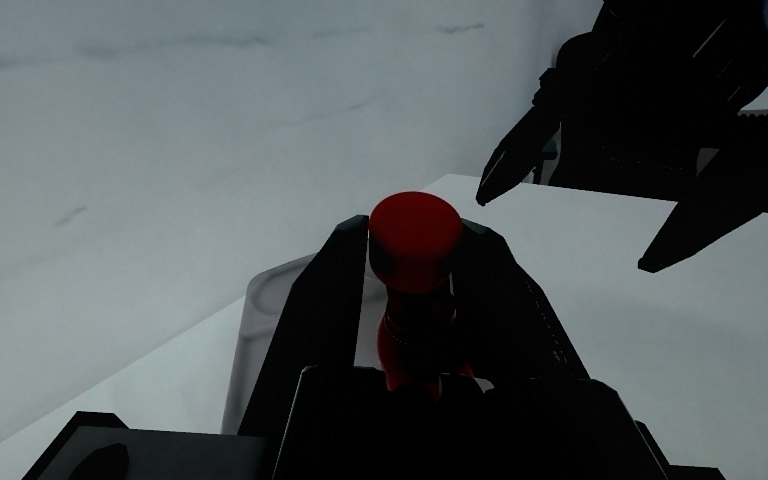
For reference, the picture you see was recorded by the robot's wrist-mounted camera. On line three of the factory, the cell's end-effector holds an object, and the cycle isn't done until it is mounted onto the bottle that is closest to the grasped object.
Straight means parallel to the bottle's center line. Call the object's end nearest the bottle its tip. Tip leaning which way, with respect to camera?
Away from the camera.
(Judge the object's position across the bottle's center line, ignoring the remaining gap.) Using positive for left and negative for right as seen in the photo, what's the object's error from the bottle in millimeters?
+1.7 mm
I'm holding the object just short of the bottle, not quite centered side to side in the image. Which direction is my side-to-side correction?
Rightward.
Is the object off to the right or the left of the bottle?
It's off to the left.
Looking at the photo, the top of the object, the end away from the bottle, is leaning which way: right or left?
right
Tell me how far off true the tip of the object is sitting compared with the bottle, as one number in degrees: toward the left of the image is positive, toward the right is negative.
10°
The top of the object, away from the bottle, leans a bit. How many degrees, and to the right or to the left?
10° to the right
